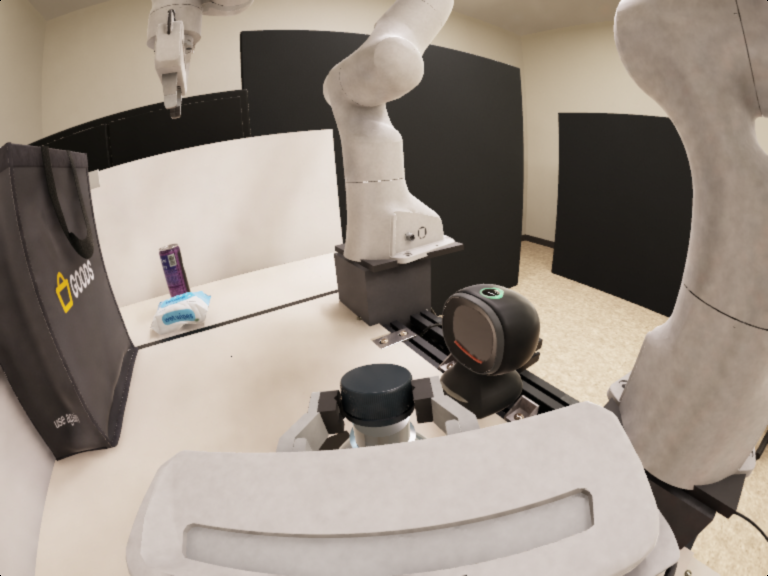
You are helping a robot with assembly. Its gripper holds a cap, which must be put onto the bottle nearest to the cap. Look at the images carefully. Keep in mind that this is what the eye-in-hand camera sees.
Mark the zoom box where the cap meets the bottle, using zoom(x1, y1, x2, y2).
zoom(320, 370, 450, 500)
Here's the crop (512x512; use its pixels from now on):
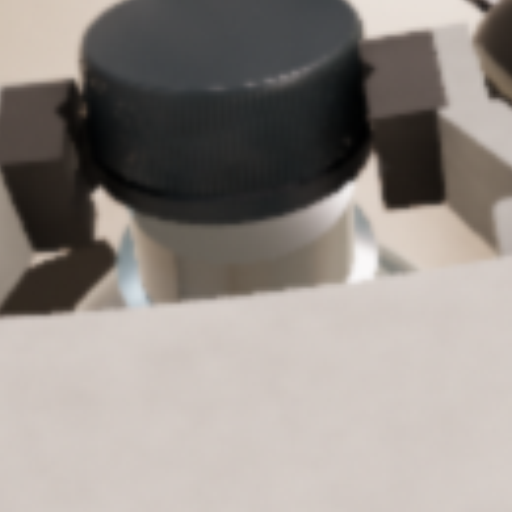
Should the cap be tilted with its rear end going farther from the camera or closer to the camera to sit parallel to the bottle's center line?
Closer
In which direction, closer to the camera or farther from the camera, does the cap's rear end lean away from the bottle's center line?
Farther
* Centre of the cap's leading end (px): (232, 148)
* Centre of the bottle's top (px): (238, 179)
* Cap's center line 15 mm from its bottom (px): (222, 53)
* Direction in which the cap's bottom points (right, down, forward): [0.09, 0.98, 0.16]
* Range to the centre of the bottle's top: 18.8 cm
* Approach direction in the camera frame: [0.06, 0.92, 0.39]
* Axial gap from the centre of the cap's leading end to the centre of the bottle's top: 6.4 mm
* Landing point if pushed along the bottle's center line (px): (235, 180)
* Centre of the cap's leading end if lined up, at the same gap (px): (235, 146)
